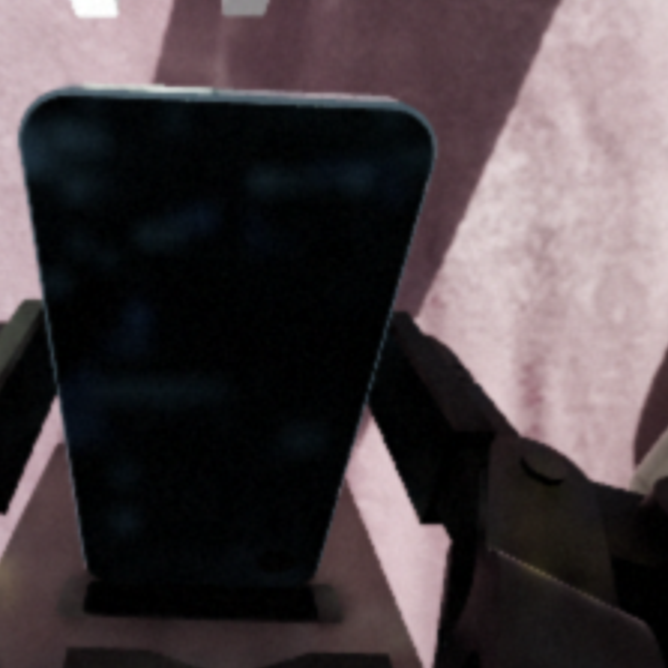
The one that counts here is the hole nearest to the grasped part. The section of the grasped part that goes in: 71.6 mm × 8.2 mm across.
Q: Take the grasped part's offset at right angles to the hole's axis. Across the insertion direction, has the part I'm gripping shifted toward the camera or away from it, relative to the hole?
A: It has shifted away from the camera.
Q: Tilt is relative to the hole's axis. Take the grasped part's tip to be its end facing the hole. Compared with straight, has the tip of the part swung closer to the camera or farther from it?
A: farther
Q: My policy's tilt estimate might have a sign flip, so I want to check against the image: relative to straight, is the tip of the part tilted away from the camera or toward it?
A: The tip is tilted away from the camera.
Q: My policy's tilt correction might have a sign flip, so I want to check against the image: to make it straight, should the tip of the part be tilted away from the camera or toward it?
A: The tip should be tilted toward the camera.
